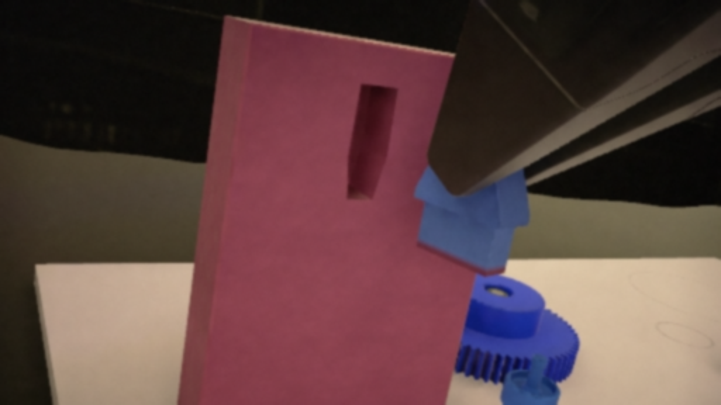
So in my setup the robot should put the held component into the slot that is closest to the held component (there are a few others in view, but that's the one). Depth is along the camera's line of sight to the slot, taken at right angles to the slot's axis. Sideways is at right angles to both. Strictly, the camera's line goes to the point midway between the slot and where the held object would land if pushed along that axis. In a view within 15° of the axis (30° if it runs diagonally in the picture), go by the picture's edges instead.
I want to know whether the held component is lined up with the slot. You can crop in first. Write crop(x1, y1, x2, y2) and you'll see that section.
crop(260, 0, 560, 300)
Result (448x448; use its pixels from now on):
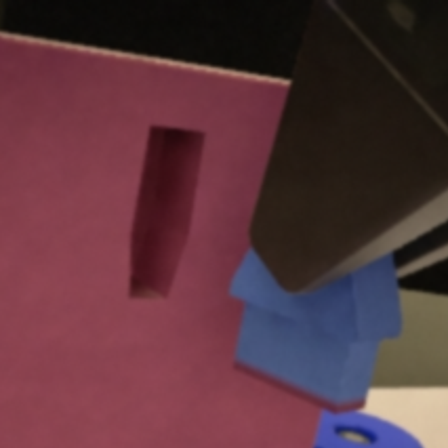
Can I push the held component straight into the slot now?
No. Swing the held component's rear end 7 deg down in the image and 13 deg toward the camera, pivoting on its leading end. Shift the held component 1.3 mm up in the image and 3.9 mm toward the camera. Then guide it straight in.
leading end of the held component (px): (255, 273)
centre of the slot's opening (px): (163, 215)
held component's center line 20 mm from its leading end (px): (373, 315)
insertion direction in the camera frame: [-0.45, -0.31, 0.84]
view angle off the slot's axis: 31 deg
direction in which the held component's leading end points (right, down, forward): [-0.66, -0.28, 0.70]
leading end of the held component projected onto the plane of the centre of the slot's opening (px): (178, 232)
